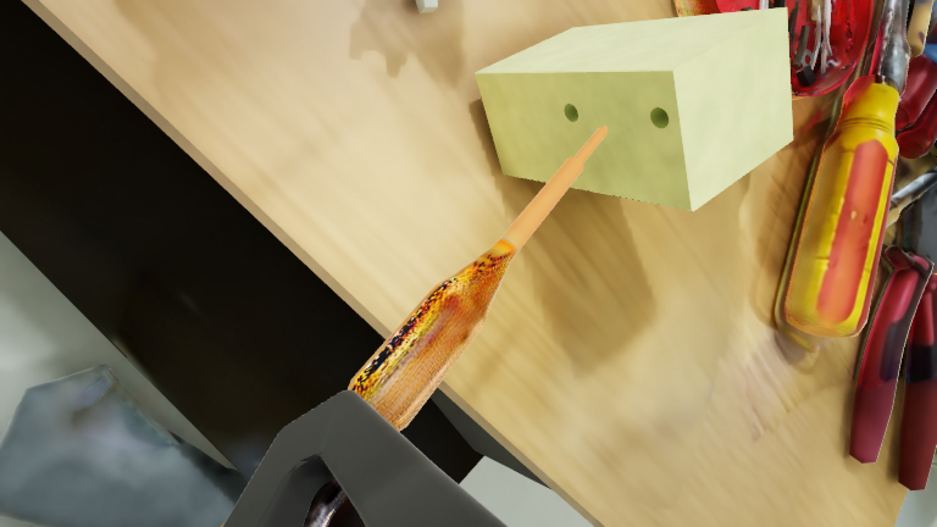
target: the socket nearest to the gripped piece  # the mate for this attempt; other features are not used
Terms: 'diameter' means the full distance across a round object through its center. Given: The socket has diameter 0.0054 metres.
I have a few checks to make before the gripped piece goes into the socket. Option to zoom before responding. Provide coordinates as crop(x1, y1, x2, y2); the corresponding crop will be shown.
crop(470, 0, 740, 270)
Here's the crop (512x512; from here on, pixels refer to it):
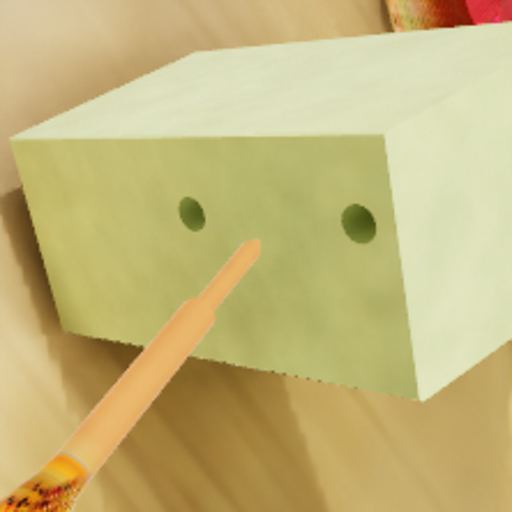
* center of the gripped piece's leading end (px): (257, 241)
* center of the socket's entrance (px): (358, 224)
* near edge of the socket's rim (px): (373, 216)
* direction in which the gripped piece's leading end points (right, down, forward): [0.58, -0.68, 0.45]
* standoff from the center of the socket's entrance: 11.4 mm
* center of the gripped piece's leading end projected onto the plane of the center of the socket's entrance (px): (317, 207)
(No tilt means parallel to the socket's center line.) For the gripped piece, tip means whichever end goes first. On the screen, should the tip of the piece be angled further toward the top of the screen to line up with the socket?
No
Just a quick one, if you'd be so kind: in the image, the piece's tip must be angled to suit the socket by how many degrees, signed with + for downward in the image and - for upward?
+15°
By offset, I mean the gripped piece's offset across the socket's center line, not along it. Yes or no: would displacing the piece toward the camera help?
Yes
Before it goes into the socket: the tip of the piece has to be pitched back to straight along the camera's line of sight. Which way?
Toward the lens
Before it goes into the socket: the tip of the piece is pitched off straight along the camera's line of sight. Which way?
Away from the lens
